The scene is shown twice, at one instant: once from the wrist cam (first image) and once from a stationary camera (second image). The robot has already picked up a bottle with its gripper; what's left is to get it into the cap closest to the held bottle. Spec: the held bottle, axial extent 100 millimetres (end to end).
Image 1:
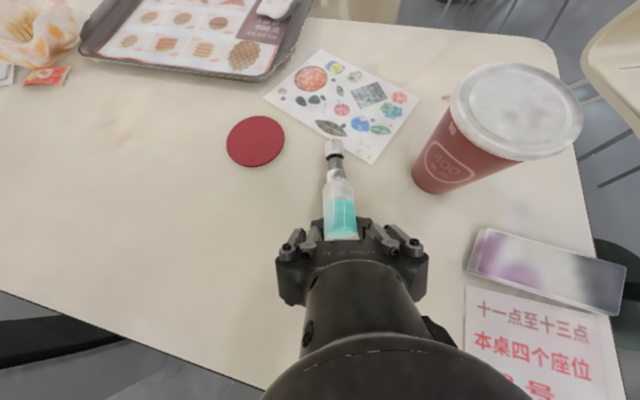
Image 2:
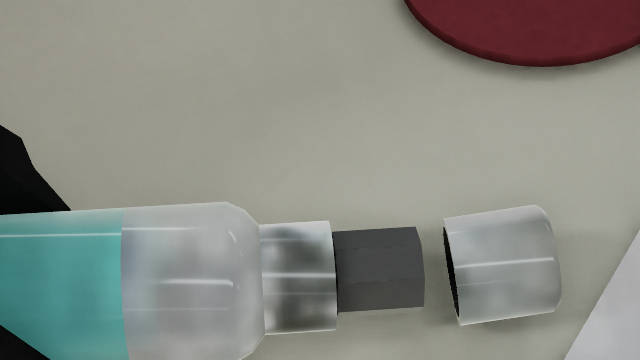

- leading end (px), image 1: (335, 161)
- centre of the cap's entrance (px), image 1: (334, 158)
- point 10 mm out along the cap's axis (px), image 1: (335, 164)
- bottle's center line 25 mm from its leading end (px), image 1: (336, 177)
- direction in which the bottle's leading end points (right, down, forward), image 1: [-0.02, -0.90, 0.44]
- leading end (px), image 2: (417, 269)
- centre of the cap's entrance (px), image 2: (451, 271)
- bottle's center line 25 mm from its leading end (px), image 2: (308, 276)
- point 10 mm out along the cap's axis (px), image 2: (408, 278)
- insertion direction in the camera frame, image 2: [0.99, -0.15, -0.05]
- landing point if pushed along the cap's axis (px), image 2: (450, 264)
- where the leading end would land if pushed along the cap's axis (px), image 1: (335, 156)
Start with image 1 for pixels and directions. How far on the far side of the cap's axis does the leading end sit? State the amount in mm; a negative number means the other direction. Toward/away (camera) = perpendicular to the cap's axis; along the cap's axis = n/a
-3.4
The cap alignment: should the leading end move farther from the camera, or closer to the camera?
farther
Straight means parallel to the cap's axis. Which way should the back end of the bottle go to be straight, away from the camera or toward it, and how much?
Away from the camera, 8.5 degrees.
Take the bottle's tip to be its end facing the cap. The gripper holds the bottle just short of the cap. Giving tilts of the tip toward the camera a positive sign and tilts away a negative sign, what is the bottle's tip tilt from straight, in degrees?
-8.5°
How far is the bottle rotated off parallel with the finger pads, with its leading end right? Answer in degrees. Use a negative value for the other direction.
-0.1
